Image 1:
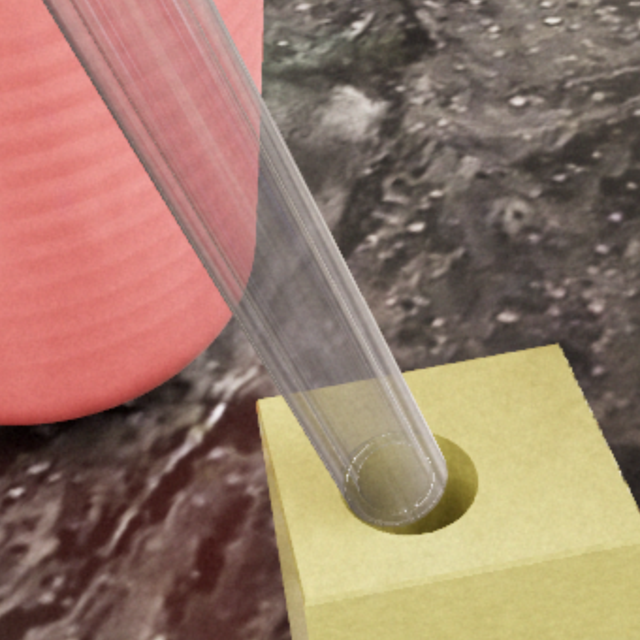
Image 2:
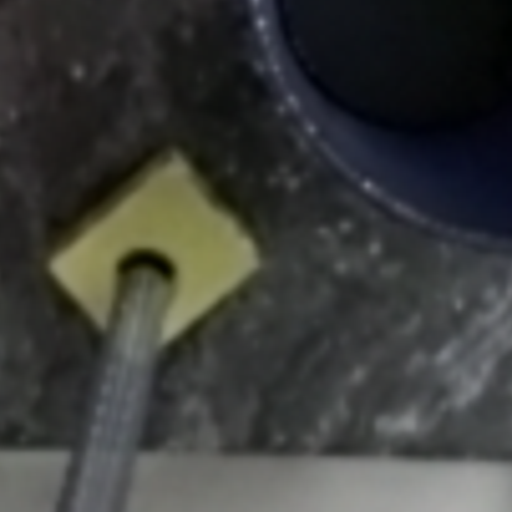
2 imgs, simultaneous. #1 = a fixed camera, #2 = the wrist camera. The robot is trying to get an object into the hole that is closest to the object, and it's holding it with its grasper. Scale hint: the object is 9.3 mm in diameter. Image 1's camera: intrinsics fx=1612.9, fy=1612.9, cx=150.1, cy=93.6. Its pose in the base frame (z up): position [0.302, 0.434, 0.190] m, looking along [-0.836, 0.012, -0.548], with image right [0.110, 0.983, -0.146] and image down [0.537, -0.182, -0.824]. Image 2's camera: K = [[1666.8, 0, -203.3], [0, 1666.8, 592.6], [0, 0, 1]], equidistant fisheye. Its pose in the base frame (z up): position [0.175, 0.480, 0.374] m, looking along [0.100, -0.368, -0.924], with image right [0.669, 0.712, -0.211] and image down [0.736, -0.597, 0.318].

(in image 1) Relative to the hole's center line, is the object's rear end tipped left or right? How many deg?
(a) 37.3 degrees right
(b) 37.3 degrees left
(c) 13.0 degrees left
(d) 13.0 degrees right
c
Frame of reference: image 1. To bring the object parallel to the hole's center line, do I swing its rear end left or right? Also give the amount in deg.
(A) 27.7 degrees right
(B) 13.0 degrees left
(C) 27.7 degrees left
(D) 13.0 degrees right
D
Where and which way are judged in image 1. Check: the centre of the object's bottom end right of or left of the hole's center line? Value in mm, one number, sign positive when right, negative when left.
-1.1
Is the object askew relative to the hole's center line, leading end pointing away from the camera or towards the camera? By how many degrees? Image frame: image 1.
away, 12.2 degrees
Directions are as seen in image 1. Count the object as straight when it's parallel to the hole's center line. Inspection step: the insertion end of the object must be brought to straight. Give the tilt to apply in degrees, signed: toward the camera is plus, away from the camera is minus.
12.2°
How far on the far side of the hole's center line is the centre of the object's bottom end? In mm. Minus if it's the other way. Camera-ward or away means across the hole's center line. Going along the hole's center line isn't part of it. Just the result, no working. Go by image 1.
-1.0
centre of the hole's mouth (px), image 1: [407, 480]
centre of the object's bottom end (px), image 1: [394, 478]
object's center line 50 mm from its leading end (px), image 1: [189, 109]
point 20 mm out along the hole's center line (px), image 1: [393, 310]
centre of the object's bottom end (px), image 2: [142, 291]
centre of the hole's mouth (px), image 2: [145, 282]
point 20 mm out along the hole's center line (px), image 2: [143, 299]
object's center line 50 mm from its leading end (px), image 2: [109, 434]
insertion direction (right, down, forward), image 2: [0.21, -0.32, 0.92]
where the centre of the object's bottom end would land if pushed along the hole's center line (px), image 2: [142, 290]
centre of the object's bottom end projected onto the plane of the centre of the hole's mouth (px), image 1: [395, 490]
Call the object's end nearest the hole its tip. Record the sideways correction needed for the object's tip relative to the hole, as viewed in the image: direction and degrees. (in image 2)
Left, 4.3°
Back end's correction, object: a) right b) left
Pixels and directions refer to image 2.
a
